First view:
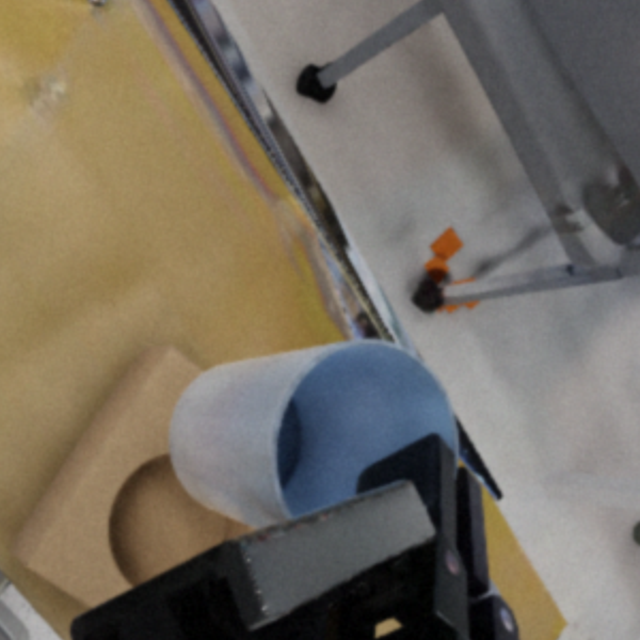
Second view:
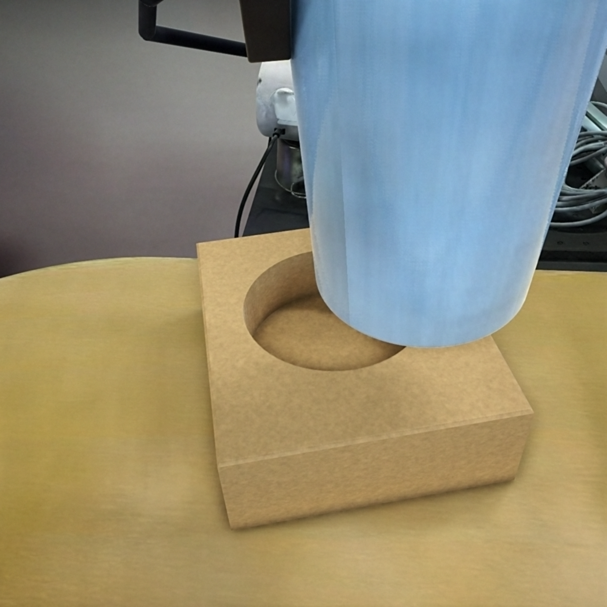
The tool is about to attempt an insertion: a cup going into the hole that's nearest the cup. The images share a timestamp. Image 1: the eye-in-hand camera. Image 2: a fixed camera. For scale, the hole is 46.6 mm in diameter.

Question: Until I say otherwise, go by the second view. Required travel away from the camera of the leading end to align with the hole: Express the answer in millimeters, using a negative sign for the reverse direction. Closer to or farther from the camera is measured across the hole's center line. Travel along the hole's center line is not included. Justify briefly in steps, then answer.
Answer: The second view: leading end at (419, 275), hole at (333, 303)
The first view: leading end at (236, 438), hole at (180, 528)
Let g be the gap along the axis, d the offset away from the second view's camera, and s the offset to the right in the second view
s ≈ 19.0 mm
In the second view it looks 5.4 mm out along the axis: 0.74 g + 0.67 d - 0.05 s = 5.4
In the first view it looks -28.7 mm across the axis (down is positive): 0.88 d - 0.47 s = -28.7
Solving: g = 28.9 mm, d = -22.5 mm
So: +22.5
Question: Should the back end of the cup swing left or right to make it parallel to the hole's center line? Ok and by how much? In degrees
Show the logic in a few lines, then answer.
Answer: Leading end at (419, 275)
50 mm back along its center line: (443, 20)
If it were straight, that would be at (444, 19)
The difference has a component of 1.1 px left
At about 6.76 px/mm, that's 1.1 / 6.76 = 0.2 mm
Its back end leans asin(0.2 / 50) = 0° that way
So: 0 deg
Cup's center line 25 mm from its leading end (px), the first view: (280, 443)
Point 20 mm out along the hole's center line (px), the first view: (206, 538)
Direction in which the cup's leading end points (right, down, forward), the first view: [-0.65, -0.02, 0.76]
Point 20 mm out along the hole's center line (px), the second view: (332, 241)
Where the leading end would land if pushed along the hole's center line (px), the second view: (409, 371)
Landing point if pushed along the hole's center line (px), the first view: (197, 433)
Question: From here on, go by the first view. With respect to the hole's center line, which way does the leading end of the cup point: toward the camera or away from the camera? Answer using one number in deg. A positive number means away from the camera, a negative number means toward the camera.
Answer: -1
